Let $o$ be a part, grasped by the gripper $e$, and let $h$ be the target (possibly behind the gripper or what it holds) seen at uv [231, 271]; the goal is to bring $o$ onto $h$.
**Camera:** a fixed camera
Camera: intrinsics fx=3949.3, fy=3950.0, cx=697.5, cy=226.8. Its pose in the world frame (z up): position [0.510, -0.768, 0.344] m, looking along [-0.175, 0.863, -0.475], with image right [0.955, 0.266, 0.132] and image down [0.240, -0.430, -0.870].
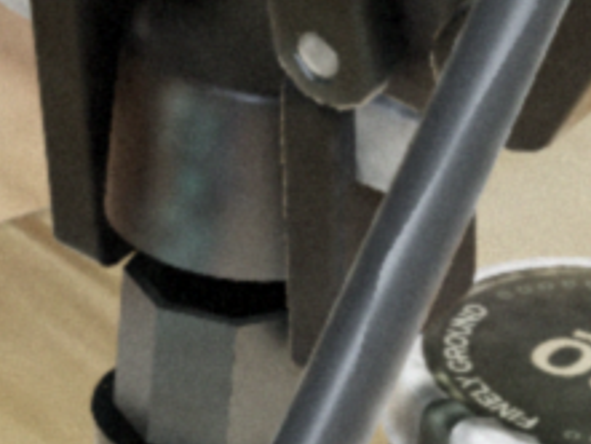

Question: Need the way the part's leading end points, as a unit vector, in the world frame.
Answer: [-0.04, -0.05, -1.00]
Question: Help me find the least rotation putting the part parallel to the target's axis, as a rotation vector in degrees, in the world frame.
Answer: [3, -2, 0]
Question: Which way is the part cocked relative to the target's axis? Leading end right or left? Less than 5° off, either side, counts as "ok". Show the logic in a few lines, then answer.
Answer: Leading end at [235, 218]
20 mm back along its center line: [261, 37]
If it were straight, that would be at [250, 39]
The difference has a component of 10.6 px right
At about 10.36 px/mm, that's 10.6 / 10.36 = 1.0 mm
Its top leans asin(1.0 / 20) = 3° that way, so its leading end points left
Answer: ok
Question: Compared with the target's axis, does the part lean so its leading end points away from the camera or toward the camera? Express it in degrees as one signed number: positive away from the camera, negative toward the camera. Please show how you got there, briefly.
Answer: If it were straight, the part would be seen about 61° from end-on
It's seen about 63° from end-on
Its top leans 63 - 61 = 2° away from the camera, so its leading end points toward the camera
Answer: -2
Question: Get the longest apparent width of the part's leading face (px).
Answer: 263
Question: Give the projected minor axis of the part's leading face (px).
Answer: 118
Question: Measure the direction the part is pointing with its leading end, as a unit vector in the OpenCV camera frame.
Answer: [-0.18, 0.88, 0.43]
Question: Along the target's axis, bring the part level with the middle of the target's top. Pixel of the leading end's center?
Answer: [230, 274]
